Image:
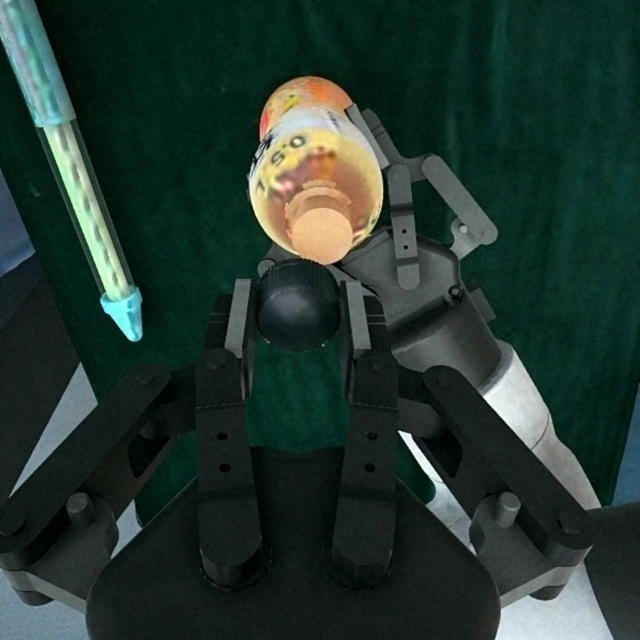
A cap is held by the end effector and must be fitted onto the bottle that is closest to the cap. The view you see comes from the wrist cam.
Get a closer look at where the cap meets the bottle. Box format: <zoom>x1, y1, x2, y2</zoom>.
<zoom>200, 120, 400, 320</zoom>
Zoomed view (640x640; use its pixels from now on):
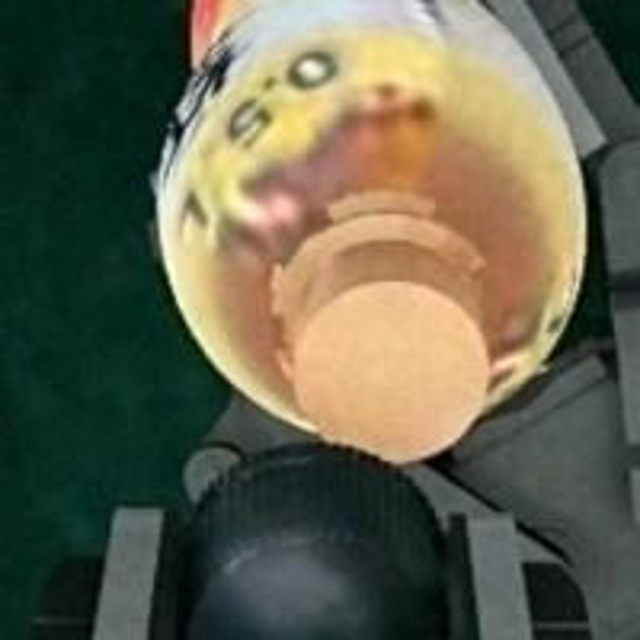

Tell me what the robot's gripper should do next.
Swing the cap's back end 3° nearer to the camera, pivoting on its leading end. Move the cap 11 mm to the right and 7 mm nearer to the camera. Then guide it straight on.
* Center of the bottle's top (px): (391, 375)
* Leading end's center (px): (313, 556)
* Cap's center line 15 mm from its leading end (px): (313, 633)
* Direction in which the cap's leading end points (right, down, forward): [-0.03, -0.58, 0.82]
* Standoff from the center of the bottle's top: 33 mm
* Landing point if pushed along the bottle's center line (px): (310, 429)
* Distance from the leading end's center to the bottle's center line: 13 mm
